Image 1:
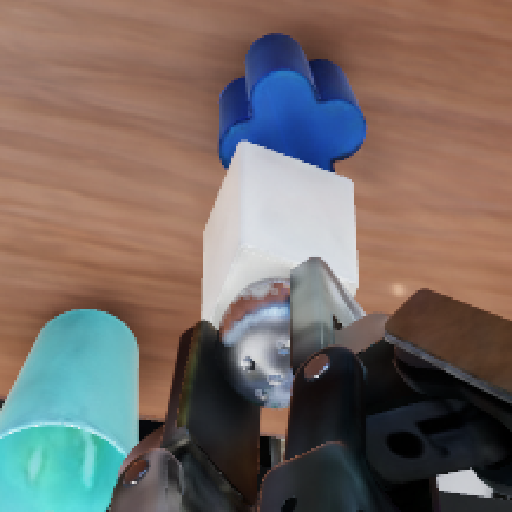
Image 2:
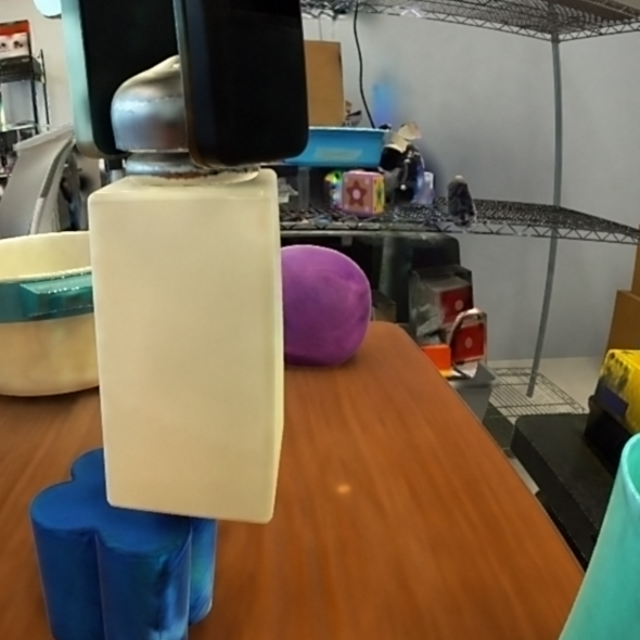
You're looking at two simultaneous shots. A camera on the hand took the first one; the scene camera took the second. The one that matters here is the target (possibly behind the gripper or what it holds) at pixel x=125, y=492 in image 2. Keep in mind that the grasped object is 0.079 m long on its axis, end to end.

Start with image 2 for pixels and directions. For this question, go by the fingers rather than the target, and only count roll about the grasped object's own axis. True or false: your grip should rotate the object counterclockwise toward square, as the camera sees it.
False

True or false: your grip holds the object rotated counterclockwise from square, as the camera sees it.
True

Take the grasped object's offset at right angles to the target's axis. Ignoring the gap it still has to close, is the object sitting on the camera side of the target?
Yes

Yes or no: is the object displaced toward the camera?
Yes

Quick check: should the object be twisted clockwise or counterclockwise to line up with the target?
clockwise

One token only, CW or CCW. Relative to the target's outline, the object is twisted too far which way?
CCW

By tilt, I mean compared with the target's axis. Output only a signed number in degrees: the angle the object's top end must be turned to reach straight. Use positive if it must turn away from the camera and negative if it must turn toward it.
4

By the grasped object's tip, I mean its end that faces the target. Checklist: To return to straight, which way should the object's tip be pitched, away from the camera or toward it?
The tip should be pitched 4° toward the camera.

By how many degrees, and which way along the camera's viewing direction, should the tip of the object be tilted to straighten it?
4° toward the camera

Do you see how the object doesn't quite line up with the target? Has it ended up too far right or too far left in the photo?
It's ended up too far right.

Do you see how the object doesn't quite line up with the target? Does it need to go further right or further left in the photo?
It needs to go further left.
